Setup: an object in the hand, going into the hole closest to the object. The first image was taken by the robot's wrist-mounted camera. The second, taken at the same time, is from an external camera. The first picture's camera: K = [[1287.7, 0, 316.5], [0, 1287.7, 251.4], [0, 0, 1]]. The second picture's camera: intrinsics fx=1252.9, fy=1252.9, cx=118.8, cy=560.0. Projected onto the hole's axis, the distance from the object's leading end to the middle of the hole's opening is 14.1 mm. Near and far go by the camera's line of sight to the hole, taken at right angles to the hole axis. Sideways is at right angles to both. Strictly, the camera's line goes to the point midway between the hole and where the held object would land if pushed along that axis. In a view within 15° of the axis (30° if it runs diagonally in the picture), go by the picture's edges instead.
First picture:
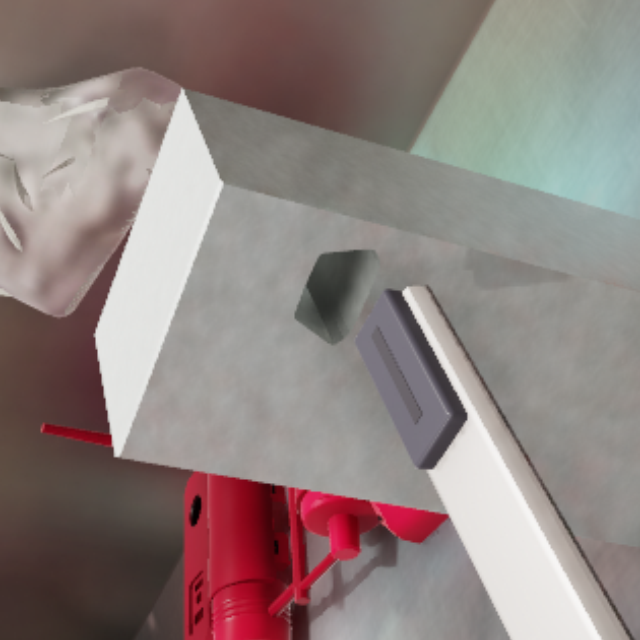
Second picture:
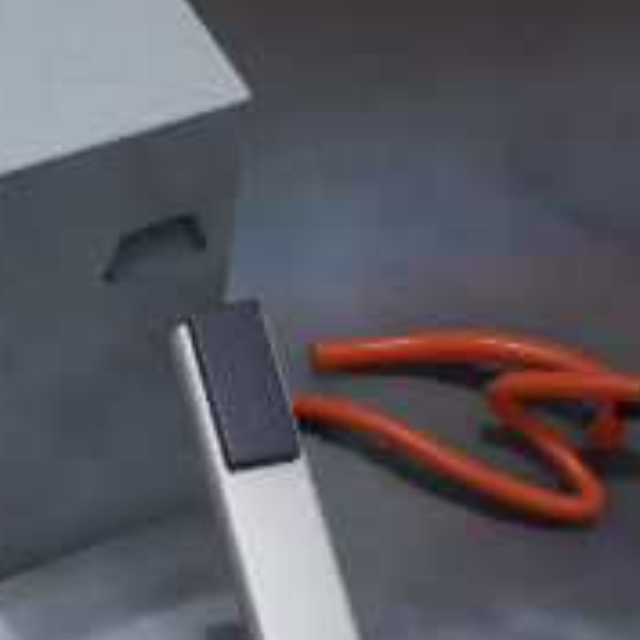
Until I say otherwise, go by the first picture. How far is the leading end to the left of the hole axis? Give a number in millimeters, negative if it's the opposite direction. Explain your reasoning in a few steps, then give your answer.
Leading end at (389, 317), hole at (335, 294)
Gap along the axis ≈ 14.1 mm
Pushed straight in, it lands at (365, 276)
Its miss has a component of 35.2 px right
Scale that way ≈ 5.86 px/mm
Offset = 35.2 / 5.86 = 6.0 mm
Answer: -6.0

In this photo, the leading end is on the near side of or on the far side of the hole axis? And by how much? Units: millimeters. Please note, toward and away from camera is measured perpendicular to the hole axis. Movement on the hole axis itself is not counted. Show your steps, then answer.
The first picture: leading end at (389, 317), hole at (335, 294)
The second picture: leading end at (216, 317), hole at (156, 248)
Let g be the gap along the axis, d the offset away from the first picture's camera, and s the offset to the right in the first picture
s ≈ 6.0 mm
In the first picture it looks 7.3 mm out along the axis: 0.55 g + 0.84 d - 0.02 s = 7.3
In the second picture it looks 14.5 mm out along the axis: 0.79 g + 0.25 d + 0.56 s = 14.5
Solving: g = 14.3 mm, d = -0.5 mm
Answer: Near side, 0.5 mm

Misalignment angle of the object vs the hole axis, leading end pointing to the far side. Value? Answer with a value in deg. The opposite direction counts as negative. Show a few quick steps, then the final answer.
If it were straight, the object would be seen about 35° from end-on
It's seen about 49° from end-on
Its back end leans 49 - 35 = 14° to the far side, so its leading end points to the near side
Answer: -14
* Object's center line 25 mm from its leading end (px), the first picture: (448, 432)
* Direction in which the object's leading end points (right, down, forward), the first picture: [-0.31, -0.64, 0.70]
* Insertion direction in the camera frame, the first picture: [-0.23, -0.46, 0.86]
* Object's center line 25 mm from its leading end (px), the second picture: (255, 454)
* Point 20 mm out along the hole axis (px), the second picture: (208, 336)
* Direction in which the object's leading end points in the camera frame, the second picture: [-0.22, -0.92, 0.32]
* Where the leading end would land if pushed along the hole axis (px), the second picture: (180, 256)
